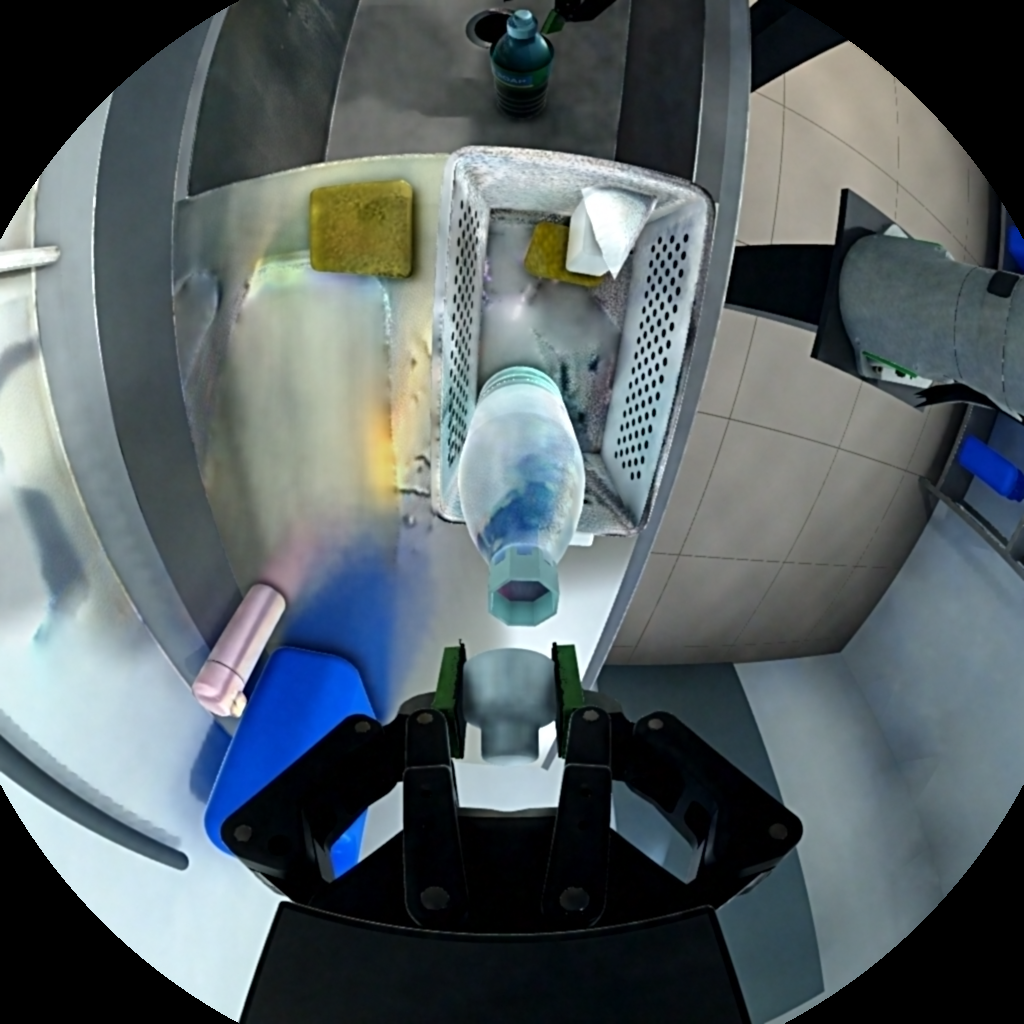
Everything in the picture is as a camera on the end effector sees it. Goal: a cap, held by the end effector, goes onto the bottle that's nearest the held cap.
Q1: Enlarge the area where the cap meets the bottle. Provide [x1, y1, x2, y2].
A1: [310, 520, 630, 840]
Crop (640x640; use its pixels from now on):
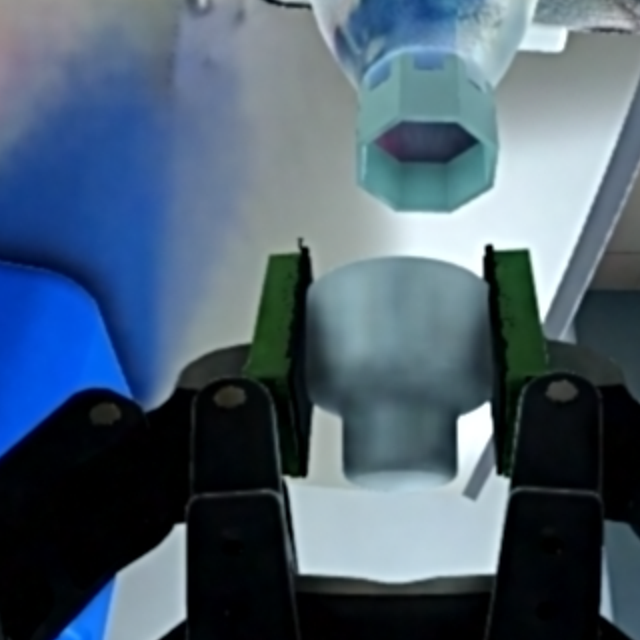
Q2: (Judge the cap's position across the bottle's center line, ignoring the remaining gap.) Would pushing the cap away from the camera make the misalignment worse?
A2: Yes
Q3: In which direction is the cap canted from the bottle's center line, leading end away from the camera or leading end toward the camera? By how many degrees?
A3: 8° toward
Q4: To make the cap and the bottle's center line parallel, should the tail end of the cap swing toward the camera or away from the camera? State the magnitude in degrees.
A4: 8° toward
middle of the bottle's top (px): (426, 167)
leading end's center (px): (399, 296)
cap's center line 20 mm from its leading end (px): (400, 396)
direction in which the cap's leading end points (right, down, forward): [-0.01, -0.66, 0.75]
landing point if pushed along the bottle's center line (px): (401, 211)
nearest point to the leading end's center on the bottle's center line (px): (427, 254)
